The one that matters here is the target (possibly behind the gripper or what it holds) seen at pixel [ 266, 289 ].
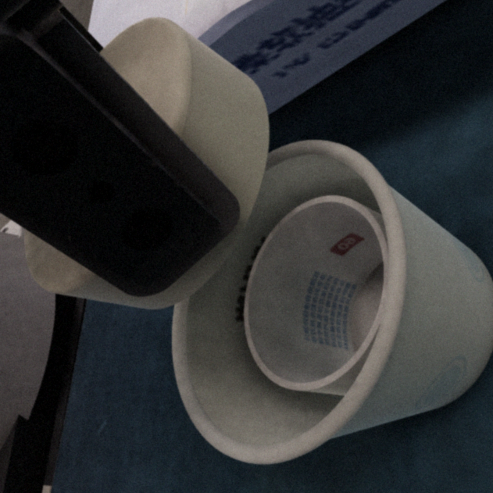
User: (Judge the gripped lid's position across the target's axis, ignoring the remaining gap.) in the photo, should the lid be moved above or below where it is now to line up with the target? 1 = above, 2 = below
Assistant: 2
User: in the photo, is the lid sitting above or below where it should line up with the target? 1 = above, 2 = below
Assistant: 1
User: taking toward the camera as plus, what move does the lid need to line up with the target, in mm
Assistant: +10.5 mm
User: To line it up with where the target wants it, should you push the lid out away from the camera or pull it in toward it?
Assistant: Pull in
